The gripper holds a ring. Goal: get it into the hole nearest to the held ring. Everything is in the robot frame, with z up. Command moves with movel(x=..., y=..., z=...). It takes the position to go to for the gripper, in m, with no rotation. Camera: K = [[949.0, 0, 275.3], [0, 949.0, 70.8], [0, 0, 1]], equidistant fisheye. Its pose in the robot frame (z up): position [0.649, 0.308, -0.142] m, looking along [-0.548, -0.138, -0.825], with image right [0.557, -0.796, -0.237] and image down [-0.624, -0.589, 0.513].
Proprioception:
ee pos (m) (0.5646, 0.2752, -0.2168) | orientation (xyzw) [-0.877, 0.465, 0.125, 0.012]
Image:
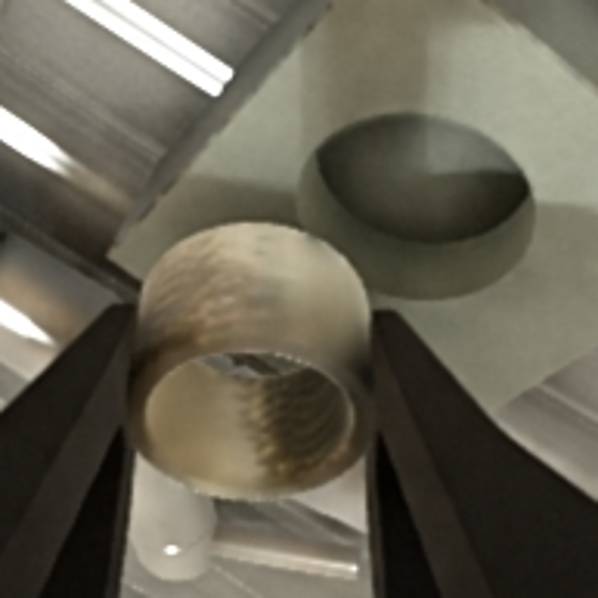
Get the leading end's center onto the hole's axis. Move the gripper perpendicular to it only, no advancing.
movel(x=0.5839, y=0.2662, z=-0.2168)

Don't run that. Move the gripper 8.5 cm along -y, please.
movel(x=0.5646, y=0.1902, z=-0.2168)
